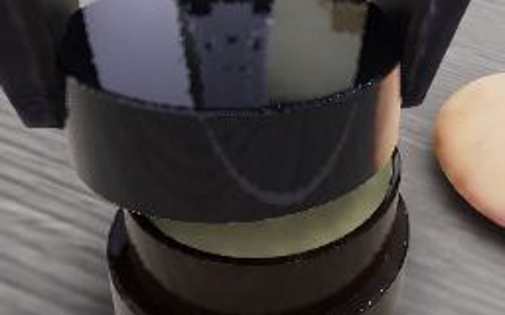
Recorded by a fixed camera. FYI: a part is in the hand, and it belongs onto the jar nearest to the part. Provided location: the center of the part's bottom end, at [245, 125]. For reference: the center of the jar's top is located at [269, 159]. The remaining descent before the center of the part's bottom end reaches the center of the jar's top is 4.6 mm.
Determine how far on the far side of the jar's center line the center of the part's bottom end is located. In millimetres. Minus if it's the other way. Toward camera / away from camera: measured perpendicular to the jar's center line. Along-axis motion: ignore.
3
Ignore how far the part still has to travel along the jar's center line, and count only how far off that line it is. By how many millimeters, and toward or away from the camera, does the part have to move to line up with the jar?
3 mm toward the camera.
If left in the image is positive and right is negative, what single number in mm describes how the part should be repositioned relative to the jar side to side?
-3 mm
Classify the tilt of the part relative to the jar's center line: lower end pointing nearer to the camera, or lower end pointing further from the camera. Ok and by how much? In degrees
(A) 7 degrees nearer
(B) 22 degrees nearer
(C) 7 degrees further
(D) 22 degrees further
A
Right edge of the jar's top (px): [401, 154]
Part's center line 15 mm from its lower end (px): [243, 33]
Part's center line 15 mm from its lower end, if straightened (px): [245, 40]
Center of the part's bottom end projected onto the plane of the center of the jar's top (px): [245, 148]
